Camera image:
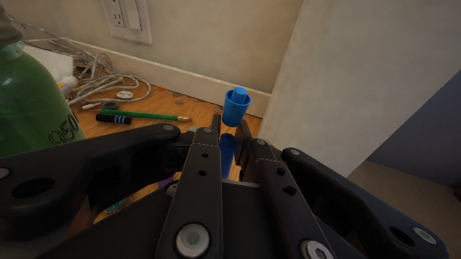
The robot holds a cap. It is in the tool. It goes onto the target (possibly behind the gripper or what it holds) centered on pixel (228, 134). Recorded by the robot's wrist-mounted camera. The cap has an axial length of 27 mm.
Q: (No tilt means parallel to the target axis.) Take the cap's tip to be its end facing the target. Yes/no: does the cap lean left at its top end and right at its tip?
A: no

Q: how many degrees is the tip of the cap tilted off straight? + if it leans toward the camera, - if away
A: -7.0°
